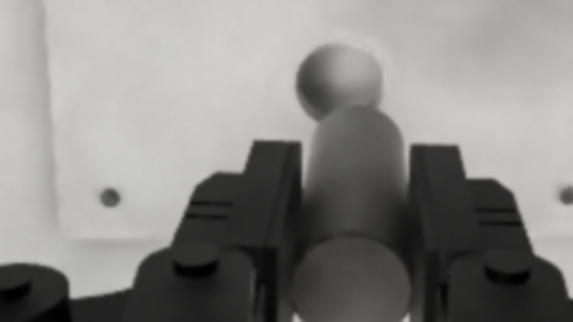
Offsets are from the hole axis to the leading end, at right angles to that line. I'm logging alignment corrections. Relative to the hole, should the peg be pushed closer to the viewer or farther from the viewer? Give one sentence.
It should be pushed closer to the viewer.
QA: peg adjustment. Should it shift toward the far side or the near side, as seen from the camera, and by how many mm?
Near side, 3.1 mm
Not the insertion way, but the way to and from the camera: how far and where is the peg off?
3.1 mm too far from the camera
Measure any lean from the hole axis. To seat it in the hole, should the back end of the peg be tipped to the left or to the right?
right
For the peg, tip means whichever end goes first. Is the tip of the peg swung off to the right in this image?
Yes.
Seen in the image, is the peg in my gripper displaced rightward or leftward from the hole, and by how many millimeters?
Rightward, 1.5 mm
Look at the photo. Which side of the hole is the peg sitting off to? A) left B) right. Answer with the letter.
B
